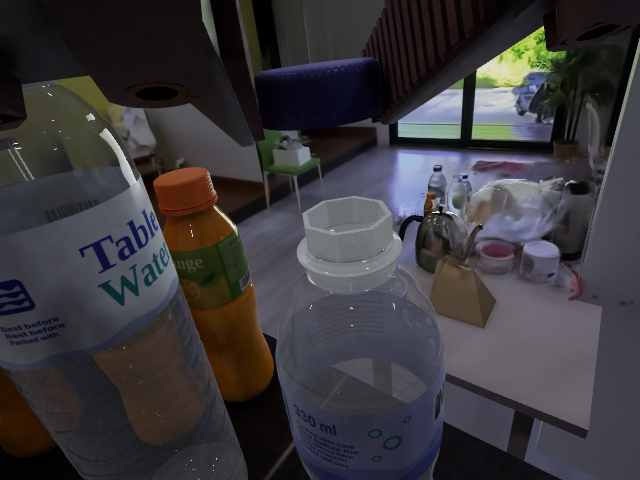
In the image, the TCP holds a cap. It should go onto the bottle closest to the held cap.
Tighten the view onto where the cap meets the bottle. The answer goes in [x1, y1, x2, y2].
[170, 0, 460, 290]
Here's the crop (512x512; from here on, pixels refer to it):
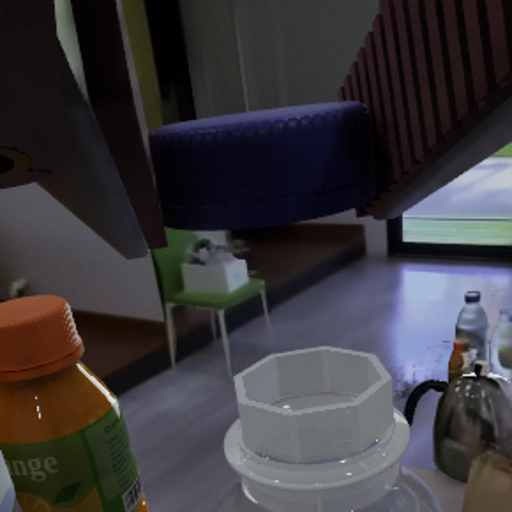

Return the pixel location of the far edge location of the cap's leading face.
x=266, y=189

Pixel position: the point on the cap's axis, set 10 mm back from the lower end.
x=257, y=130

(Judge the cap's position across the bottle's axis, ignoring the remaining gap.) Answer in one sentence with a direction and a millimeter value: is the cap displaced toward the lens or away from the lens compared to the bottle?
It is displaced 2 mm away from the lens.

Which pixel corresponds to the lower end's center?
x=266, y=205

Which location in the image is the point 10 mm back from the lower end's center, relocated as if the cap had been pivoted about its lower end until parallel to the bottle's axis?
x=257, y=130

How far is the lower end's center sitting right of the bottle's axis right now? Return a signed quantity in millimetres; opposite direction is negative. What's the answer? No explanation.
-4

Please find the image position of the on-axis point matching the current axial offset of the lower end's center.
x=293, y=204

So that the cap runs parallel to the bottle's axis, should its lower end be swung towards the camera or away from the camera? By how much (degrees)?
Away, 1°

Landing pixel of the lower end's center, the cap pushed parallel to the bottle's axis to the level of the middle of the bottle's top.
x=285, y=374

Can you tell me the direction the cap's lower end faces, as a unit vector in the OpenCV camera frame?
[0.12, 0.88, 0.46]

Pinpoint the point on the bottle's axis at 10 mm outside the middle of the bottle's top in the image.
x=304, y=318

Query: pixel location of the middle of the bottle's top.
x=309, y=377
